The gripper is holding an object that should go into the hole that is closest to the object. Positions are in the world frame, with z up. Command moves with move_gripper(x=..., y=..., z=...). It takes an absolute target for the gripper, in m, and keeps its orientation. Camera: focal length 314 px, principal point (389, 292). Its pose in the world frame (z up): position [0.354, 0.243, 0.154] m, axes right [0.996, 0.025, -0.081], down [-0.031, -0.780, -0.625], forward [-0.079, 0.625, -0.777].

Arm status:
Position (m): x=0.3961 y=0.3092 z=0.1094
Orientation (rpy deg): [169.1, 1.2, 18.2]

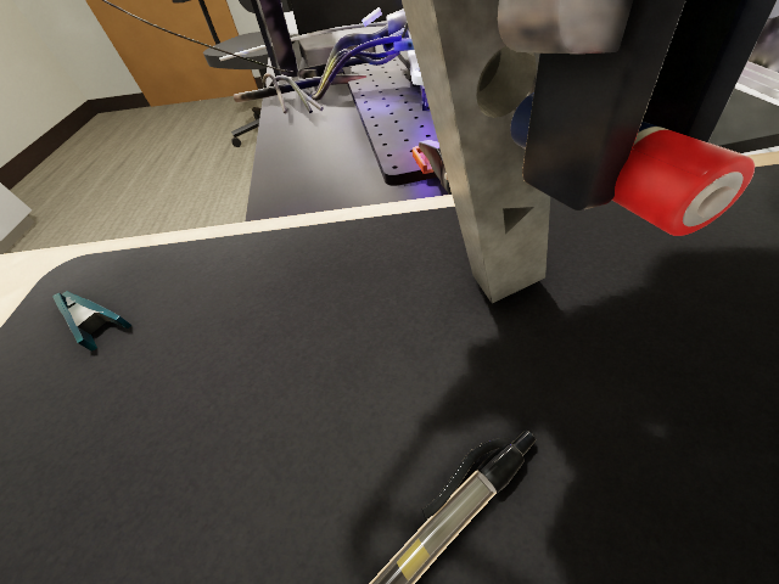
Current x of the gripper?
0.3961 m

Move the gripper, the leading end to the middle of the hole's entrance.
move_gripper(x=0.3903, y=0.3205, z=0.1148)
